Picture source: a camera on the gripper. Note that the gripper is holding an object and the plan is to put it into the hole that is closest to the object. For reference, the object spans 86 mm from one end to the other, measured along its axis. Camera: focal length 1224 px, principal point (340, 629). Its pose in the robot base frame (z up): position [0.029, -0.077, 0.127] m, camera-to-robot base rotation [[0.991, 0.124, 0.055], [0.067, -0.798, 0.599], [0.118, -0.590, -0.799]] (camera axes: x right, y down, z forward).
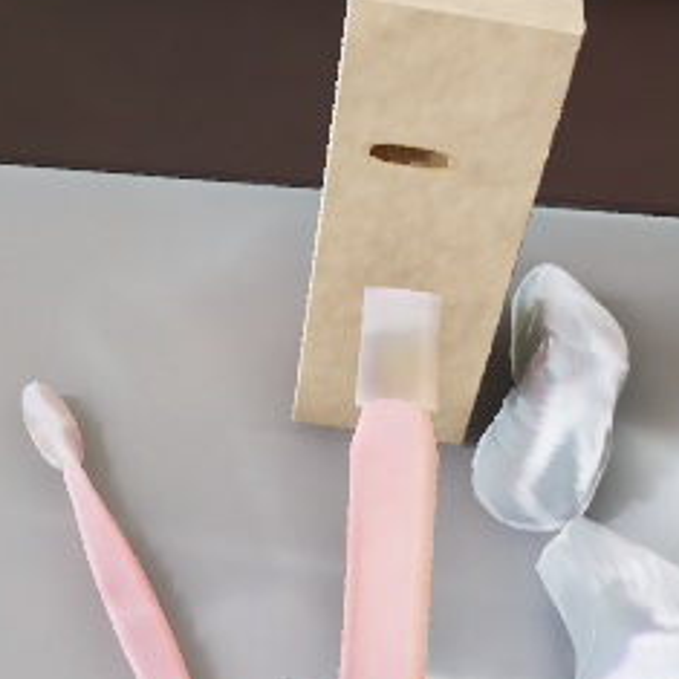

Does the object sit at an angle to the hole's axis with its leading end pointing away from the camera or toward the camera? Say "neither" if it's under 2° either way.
toward

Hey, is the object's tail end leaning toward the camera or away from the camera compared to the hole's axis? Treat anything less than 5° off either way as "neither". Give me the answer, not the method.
away

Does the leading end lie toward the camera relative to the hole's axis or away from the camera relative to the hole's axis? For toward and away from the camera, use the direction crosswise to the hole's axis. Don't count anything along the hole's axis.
away

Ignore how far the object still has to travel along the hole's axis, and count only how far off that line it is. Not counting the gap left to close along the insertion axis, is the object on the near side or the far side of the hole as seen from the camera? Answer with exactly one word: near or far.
far

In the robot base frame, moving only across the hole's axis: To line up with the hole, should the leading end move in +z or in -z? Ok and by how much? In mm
3 mm +z

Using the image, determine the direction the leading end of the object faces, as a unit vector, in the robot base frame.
[-0.03, 0.96, 0.26]

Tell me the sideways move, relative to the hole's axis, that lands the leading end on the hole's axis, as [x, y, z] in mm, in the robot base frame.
[-0.3, 0.0, 3.0]

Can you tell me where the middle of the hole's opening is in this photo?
(410, 156)

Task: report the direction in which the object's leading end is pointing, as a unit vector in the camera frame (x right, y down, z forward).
[0.06, -0.93, 0.37]

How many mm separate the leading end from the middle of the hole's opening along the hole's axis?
22 mm

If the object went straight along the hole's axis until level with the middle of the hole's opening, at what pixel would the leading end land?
(409, 179)
